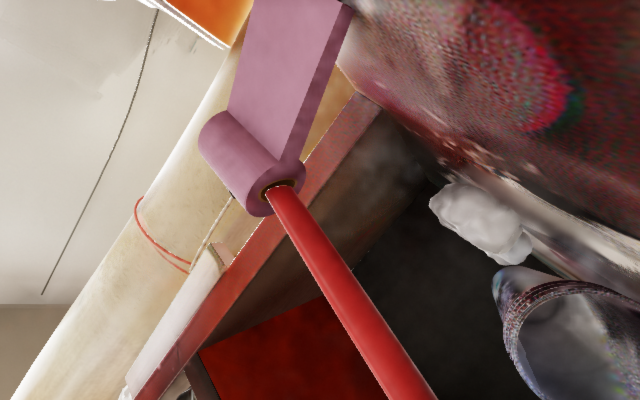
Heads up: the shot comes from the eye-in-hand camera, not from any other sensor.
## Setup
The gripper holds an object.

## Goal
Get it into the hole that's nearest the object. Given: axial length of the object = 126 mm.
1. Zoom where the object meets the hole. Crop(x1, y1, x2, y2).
crop(240, 160, 380, 300)
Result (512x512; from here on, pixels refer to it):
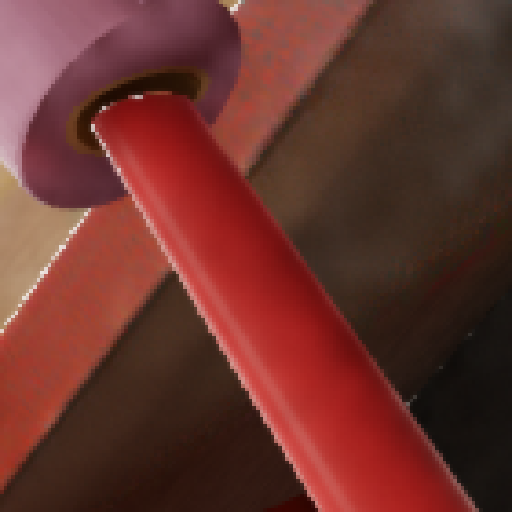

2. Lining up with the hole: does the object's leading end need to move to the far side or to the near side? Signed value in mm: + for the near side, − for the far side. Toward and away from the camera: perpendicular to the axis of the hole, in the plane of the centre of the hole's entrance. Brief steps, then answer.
Leading end at (136, 109), hole at (139, 110)
Gap along the axis ≈ 1.9 mm
Pushed straight in, it lands at (127, 99)
Its miss has a component of 16.4 px to the near side
Scale that way ≈ 4.48 px/mm
Offset = 16.4 / 4.48 = 3.7 mm
Answer: -3.7

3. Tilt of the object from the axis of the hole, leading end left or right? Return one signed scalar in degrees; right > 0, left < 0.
+8
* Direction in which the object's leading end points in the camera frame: [-0.55, -0.75, 0.38]
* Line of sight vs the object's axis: 61 degrees
